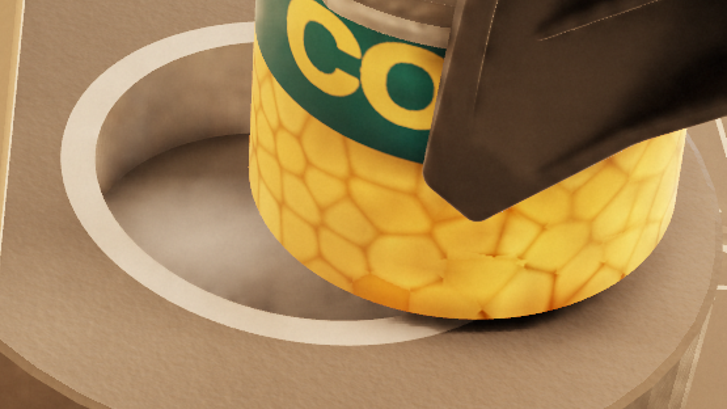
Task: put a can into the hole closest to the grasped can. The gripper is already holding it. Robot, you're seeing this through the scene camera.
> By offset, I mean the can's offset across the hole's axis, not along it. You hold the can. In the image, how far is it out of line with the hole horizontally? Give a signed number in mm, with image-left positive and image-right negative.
-22.5 mm

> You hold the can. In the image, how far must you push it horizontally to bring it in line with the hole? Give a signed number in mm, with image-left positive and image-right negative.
+22.5 mm

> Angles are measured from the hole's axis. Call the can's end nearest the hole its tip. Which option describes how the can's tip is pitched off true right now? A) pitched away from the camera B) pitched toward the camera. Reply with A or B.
A

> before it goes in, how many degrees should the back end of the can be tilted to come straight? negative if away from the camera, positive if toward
-3°

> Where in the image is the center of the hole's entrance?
[310, 174]

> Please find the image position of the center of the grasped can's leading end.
[462, 172]

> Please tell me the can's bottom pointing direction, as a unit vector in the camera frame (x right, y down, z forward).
[-0.01, 0.75, 0.66]

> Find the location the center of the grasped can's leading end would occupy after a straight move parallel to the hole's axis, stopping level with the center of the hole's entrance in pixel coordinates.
[457, 194]
